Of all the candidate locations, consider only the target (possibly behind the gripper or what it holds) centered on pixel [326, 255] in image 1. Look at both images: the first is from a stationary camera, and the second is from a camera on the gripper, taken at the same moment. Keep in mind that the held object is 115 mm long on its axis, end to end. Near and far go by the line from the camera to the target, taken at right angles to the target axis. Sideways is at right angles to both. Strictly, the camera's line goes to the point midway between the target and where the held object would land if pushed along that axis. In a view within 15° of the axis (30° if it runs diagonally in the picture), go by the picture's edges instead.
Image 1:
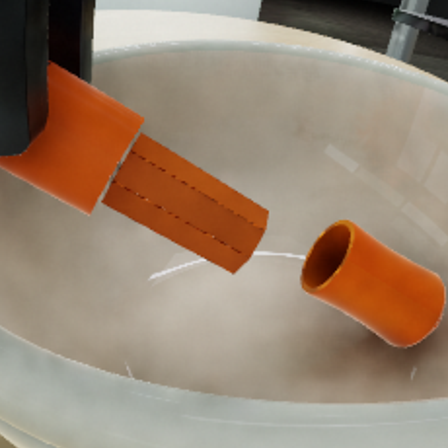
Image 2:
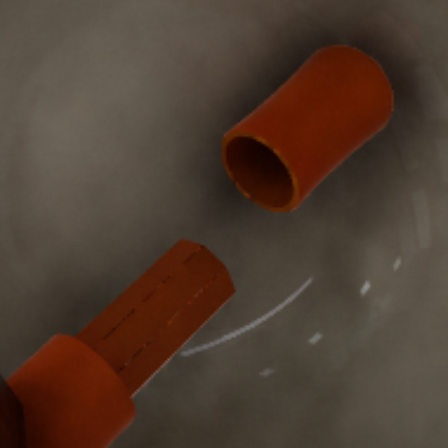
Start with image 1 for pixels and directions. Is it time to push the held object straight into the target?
Not yet. Shift the held object 5 mm toward the top of the picture and 6 mm further from the camera. Then slide it straight in.
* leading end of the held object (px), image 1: (247, 241)
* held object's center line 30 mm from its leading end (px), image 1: (101, 157)
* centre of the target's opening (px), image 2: (259, 172)
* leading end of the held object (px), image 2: (204, 270)
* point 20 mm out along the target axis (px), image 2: (183, 241)
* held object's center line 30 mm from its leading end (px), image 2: (79, 391)
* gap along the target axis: 18 mm
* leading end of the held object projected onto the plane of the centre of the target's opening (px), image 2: (270, 207)
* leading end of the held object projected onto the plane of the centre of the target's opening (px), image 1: (323, 284)

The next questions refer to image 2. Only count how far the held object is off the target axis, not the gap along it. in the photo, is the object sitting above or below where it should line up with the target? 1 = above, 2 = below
2

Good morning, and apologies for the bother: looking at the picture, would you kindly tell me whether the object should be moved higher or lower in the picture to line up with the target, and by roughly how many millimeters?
Higher, by 6 mm
